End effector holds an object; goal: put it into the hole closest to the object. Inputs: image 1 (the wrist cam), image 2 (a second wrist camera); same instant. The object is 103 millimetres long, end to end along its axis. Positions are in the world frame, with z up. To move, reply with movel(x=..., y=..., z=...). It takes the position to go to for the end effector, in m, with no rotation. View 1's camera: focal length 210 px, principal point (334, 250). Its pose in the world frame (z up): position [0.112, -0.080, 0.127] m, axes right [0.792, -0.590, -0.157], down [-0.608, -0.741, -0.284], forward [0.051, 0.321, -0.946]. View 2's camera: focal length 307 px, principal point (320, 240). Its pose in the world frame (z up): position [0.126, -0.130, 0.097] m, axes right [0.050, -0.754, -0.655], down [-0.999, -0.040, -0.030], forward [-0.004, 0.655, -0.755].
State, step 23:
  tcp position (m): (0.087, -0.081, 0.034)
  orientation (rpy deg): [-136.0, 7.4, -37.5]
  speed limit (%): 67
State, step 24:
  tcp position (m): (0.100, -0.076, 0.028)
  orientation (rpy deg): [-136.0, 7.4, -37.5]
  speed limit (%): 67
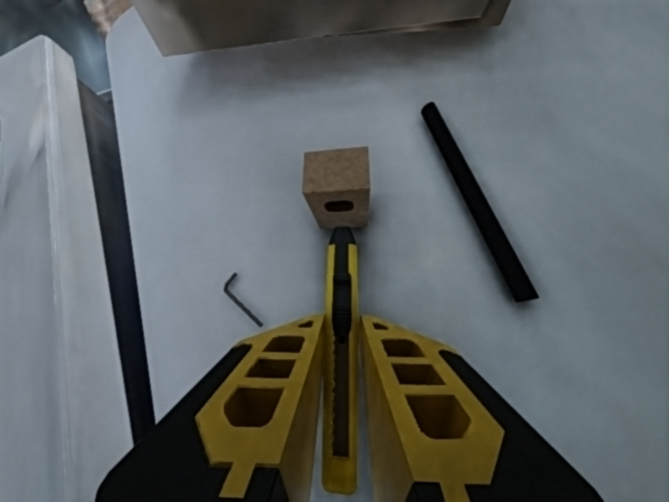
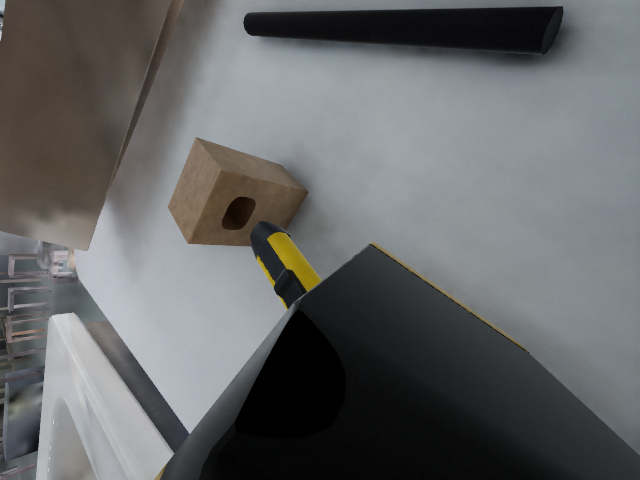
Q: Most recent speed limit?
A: 67%
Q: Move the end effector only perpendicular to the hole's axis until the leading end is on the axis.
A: movel(x=0.099, y=-0.075, z=0.031)
